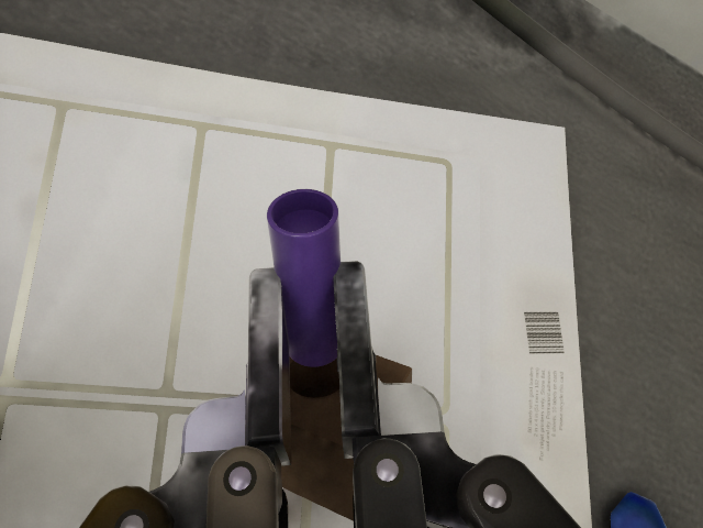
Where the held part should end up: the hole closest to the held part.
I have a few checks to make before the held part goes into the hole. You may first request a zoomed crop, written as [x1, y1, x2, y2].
[100, 10, 490, 400]
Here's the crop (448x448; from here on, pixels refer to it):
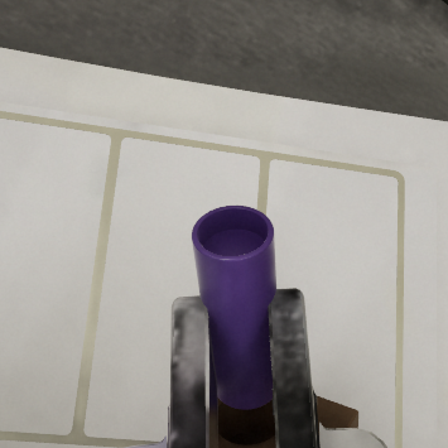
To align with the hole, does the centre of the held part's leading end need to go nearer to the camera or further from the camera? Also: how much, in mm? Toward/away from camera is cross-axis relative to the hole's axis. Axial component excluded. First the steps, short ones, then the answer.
Leading end at (246, 381), hole at (249, 417)
Gap along the axis ≈ 10.6 mm
Pushed straight in, it lands at (250, 415)
Its miss has a component of 2.0 px further from the camera
Scale that way ≈ 3.31 px/mm
Offset = 2.0 / 3.31 = 0.6 mm
=> 0.6 mm nearer
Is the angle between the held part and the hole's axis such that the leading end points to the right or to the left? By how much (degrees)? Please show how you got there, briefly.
Leading end at (246, 381)
30 mm back along its center line: (237, 286)
If it were straight, that would be at (236, 270)
The difference has a component of 0.1 px to the left
At about 5.29 px/mm, that's 0.1 / 5.29 = 0.0 mm
Its back end leans asin(0.0 / 30) = 0° that way
=> 0 deg
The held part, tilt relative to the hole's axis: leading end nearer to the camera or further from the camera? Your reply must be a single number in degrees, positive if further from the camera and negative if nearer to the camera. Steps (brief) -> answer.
If it were straight, the held part would be seen about 45° from end-on
It's seen about 36° from end-on
Its back end leans 45 - 36 = 9° nearer to the camera, so its leading end points further from the camera
=> 9
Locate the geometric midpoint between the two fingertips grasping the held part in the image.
(239, 320)
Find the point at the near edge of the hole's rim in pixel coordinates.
(251, 444)
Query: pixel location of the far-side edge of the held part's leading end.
(244, 355)
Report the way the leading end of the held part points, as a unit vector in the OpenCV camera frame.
[0.01, 0.68, 0.73]
